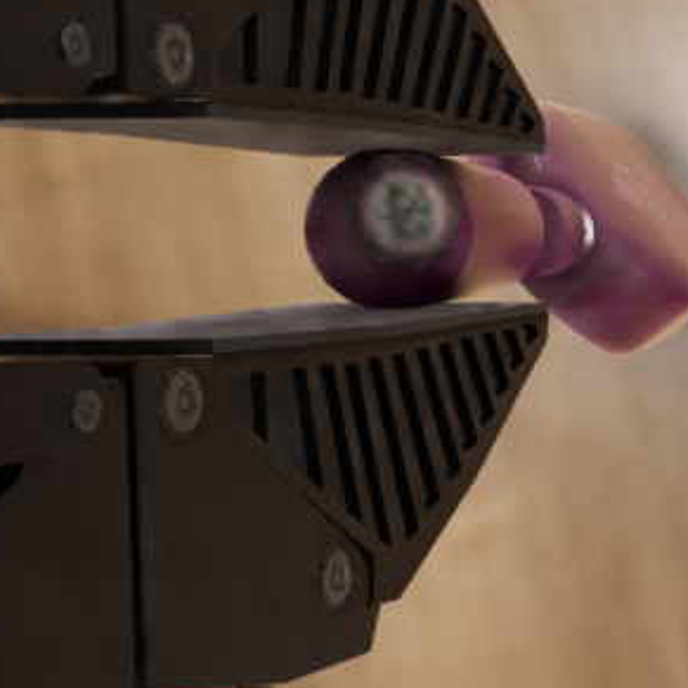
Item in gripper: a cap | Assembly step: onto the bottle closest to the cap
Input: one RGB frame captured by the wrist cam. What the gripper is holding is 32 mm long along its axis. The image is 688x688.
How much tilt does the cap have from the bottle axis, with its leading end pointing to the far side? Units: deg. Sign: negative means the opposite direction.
1
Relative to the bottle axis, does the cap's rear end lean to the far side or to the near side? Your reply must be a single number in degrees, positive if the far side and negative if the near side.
-1
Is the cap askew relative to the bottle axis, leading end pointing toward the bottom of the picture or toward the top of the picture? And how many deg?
1 deg down
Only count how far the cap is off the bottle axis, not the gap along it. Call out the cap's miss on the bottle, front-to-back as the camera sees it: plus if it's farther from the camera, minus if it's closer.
+1.9 mm
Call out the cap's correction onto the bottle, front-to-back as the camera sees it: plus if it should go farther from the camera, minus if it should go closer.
-1.9 mm
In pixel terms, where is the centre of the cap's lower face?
(482, 230)
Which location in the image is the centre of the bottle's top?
(520, 232)
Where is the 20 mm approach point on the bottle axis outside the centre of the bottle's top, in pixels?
(465, 235)
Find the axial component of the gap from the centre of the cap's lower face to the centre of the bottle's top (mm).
8.6
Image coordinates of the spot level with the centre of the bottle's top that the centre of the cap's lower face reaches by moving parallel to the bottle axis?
(505, 229)
